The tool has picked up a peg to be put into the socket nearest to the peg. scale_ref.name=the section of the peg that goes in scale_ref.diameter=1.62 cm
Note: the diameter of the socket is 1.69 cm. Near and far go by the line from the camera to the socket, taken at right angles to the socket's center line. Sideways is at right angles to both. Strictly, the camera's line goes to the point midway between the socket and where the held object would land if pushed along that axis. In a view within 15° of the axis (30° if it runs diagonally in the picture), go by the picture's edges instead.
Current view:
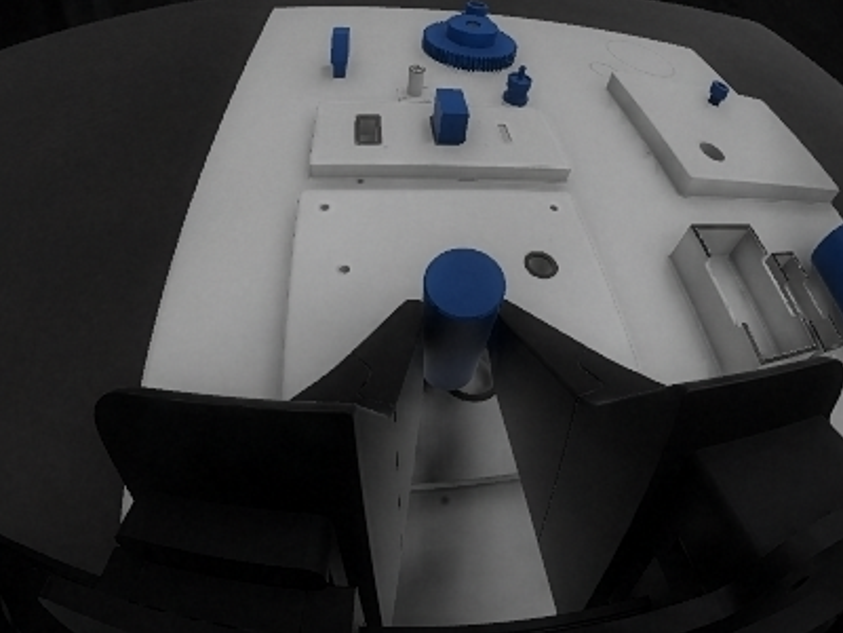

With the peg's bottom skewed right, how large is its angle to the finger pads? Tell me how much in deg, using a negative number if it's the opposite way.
0
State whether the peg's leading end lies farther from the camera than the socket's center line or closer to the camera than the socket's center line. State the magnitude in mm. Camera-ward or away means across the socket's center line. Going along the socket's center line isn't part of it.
2.9 mm closer
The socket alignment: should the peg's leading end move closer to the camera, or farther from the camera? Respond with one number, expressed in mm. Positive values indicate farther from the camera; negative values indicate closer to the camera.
2.9
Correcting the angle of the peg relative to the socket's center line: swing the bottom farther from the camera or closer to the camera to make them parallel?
Closer
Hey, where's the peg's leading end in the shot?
(448, 364)
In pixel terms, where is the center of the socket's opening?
(471, 367)
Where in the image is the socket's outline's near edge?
(463, 392)
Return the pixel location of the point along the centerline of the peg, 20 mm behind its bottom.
(453, 338)
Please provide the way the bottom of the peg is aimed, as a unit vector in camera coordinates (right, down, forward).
[-0.02, 0.57, 0.82]
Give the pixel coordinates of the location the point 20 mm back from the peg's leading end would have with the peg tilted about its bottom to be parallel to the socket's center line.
(459, 328)
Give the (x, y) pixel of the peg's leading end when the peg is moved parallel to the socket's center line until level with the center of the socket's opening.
(446, 368)
